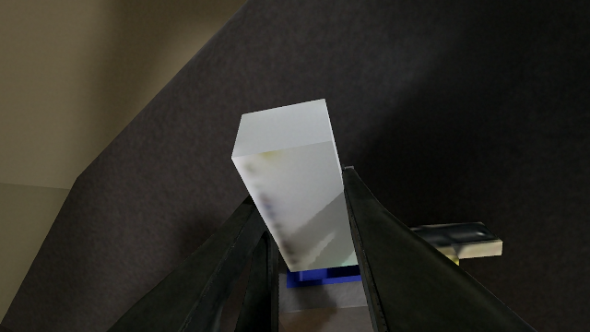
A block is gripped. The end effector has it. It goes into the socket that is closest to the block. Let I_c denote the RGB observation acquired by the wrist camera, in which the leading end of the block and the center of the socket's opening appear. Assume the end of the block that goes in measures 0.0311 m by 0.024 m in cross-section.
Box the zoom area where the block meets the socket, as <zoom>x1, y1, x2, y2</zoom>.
<zoom>140, 32, 440, 332</zoom>
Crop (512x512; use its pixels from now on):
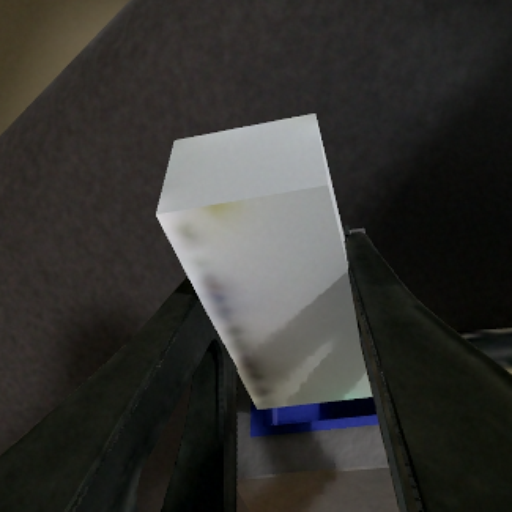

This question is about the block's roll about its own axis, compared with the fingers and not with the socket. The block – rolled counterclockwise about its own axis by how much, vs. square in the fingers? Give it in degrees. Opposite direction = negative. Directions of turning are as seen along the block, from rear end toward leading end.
-0.1

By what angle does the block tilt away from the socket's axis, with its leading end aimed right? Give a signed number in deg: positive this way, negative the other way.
-0.1

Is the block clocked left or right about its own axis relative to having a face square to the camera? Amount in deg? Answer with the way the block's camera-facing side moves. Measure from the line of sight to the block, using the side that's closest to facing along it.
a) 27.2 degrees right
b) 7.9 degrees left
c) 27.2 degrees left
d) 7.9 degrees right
b

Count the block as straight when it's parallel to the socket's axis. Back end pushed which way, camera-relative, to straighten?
Away from the camera.

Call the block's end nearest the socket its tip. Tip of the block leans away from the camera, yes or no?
Yes

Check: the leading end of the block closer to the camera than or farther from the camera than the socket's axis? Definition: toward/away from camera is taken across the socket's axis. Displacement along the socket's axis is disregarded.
closer
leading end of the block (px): (312, 360)
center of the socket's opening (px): (316, 380)
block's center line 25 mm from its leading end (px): (297, 302)
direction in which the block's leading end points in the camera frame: [0.21, 0.73, 0.65]
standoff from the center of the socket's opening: 16 mm
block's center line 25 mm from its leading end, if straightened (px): (296, 299)
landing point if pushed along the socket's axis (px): (321, 392)
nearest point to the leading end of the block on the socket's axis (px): (307, 349)
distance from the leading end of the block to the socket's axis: 4 mm
